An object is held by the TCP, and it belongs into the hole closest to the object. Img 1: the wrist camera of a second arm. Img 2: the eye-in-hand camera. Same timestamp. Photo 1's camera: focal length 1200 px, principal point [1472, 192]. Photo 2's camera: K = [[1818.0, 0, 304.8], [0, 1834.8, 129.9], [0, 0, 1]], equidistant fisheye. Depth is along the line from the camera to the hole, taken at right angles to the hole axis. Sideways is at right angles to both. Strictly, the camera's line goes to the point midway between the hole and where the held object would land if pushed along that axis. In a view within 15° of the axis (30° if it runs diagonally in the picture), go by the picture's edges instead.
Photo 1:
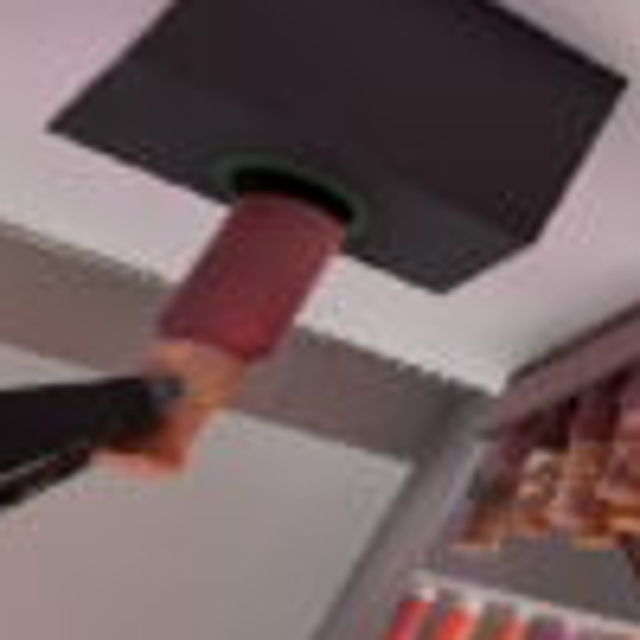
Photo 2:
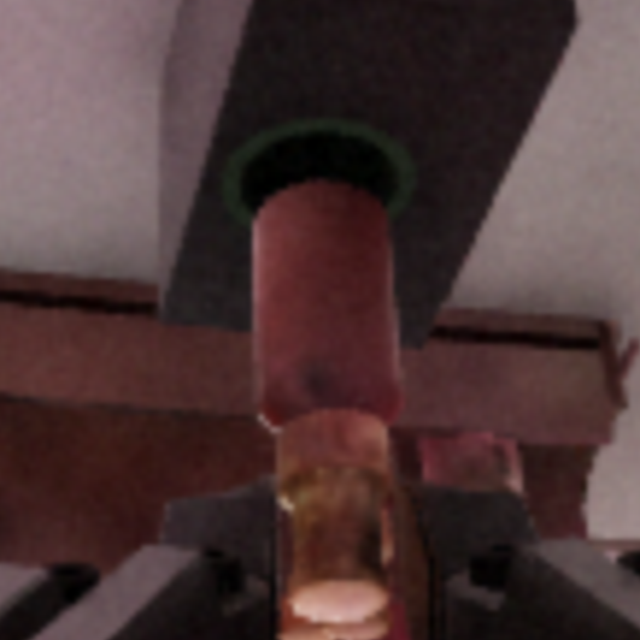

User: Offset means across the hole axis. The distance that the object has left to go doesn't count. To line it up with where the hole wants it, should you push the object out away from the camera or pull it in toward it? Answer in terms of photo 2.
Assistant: Pull in
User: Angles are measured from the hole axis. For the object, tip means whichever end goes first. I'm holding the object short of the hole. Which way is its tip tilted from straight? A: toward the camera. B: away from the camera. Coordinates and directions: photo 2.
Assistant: A
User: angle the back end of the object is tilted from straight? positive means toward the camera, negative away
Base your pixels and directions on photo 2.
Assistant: -3°
